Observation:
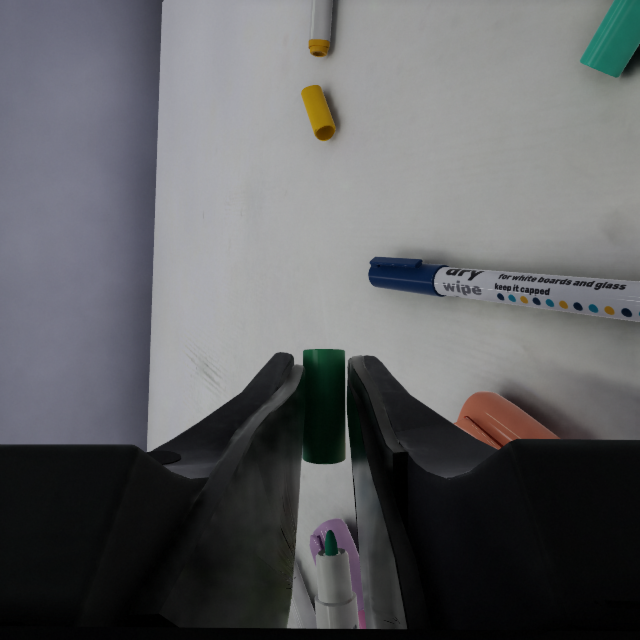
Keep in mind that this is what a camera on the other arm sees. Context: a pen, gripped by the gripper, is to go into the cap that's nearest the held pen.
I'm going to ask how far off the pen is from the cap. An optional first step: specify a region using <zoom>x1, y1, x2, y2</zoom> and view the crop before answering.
<zoom>250, 400, 490, 640</zoom>
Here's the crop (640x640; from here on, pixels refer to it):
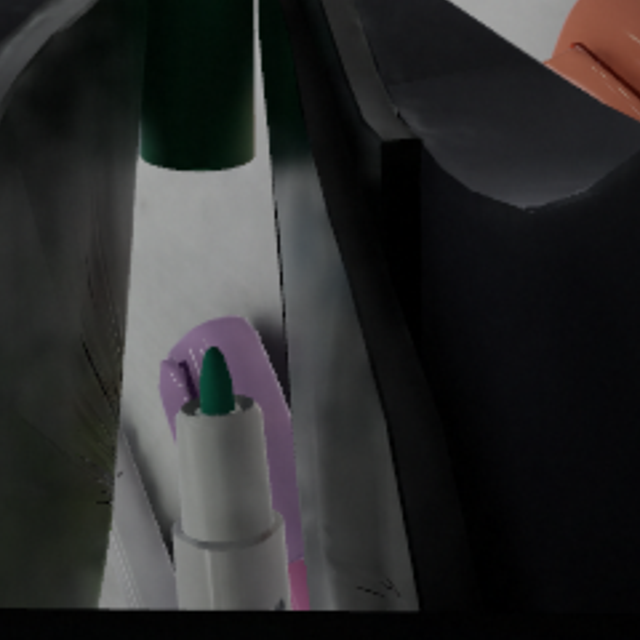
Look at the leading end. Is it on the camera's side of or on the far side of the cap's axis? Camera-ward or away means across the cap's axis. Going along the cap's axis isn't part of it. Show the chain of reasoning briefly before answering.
Leading end at (212,346), cap at (197,161)
Gap along the axis ≈ 20.8 mm
Pushed straight in, it lands at (212,150)
Its miss has a component of 11.2 px away from the camera
Scale that way ≈ 1.6 px/mm
Offset = 11.2 / 1.6 = 7.0 mm
Answer: far side
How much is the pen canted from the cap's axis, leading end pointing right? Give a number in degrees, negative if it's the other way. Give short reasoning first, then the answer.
Leading end at (212,346)
20 mm back along its center line: (229,543)
If it were straight, that would be at (212,540)
The difference has a component of 17.0 px right
At about 9.41 px/mm, that's 17.0 / 9.41 = 1.8 mm
Its back end leans asin(1.8 / 20) = 5° that way, so its leading end points left
Answer: -5
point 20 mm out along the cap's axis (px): (197,359)
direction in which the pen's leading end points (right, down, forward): [-0.09, -0.99, 0.13]
